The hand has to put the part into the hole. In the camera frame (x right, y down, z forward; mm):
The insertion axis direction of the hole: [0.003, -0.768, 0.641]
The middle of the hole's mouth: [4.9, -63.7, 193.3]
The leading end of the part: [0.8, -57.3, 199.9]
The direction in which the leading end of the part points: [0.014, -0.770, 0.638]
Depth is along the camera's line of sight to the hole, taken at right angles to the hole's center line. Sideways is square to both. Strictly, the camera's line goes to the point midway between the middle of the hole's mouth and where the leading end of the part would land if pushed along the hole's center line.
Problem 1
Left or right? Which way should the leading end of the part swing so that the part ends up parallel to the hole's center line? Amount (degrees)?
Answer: left, 1°
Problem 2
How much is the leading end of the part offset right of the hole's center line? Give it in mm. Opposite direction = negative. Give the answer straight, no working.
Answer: -4.3
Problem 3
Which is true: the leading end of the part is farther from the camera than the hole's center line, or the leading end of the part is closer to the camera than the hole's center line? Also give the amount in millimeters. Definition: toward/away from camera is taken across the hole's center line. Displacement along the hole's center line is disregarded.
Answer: farther, 9.1 mm
